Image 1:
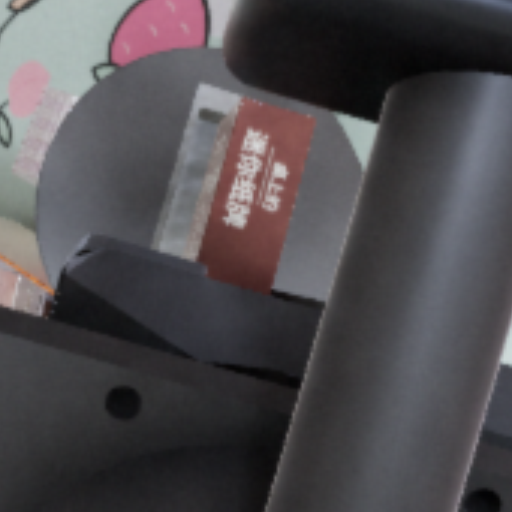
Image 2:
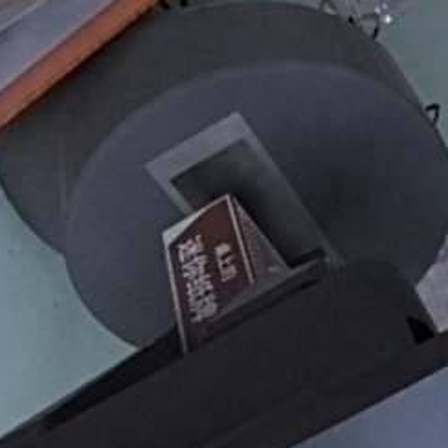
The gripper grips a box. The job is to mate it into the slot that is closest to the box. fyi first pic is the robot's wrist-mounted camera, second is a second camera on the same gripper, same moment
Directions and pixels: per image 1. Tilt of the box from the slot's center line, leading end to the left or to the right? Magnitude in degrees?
right, 2 degrees

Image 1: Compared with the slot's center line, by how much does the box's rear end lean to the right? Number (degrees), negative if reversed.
-2

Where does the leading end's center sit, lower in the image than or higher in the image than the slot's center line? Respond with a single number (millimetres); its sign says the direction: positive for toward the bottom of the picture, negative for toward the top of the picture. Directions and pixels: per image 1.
7

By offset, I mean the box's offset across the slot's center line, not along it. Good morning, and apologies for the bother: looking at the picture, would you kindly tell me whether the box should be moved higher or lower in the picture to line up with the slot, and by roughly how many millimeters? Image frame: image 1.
Higher, by 7 mm

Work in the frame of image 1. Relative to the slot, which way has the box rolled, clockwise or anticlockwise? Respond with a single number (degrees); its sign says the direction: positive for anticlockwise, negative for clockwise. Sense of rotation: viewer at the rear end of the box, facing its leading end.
1
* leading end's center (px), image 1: (223, 229)
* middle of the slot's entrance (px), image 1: (205, 209)
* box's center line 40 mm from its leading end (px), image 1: (245, 230)
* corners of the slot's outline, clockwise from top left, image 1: (200, 106), (263, 125), (210, 317), (144, 298)
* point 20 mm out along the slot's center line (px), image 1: (214, 207)
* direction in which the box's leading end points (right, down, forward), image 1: [-0.07, 0.10, 0.99]
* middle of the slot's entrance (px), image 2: (265, 236)
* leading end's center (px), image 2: (259, 289)
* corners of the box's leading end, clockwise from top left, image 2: (159, 232), (230, 191), (343, 339), (282, 371)
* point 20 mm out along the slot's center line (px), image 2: (280, 287)
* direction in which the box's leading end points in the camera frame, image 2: [-0.10, -0.68, 0.72]
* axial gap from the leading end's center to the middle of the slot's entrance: 23 mm
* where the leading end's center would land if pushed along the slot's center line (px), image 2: (243, 230)
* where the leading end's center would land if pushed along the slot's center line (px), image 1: (211, 230)
